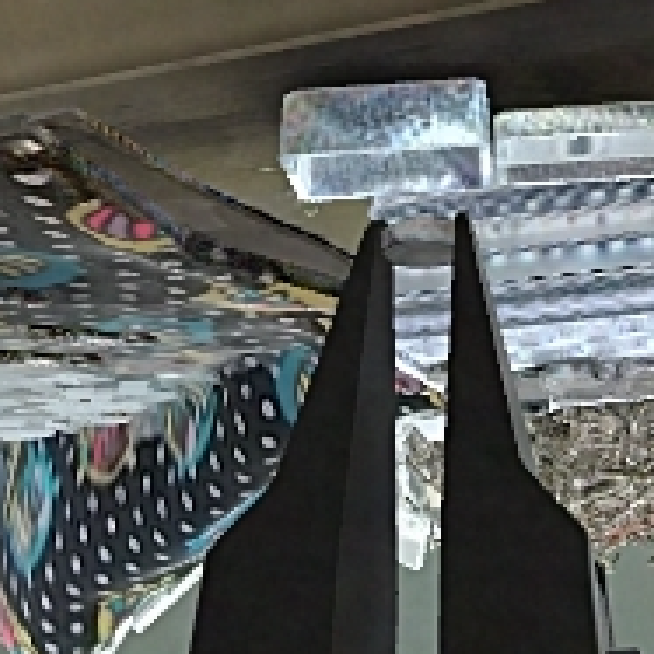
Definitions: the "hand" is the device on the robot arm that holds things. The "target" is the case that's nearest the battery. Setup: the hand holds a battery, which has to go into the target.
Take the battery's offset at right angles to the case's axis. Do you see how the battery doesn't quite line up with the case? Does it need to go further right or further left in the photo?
It needs to go further left.
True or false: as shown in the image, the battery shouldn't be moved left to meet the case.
False
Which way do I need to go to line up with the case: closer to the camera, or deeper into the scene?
Deeper into the scene.
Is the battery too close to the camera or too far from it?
Too close
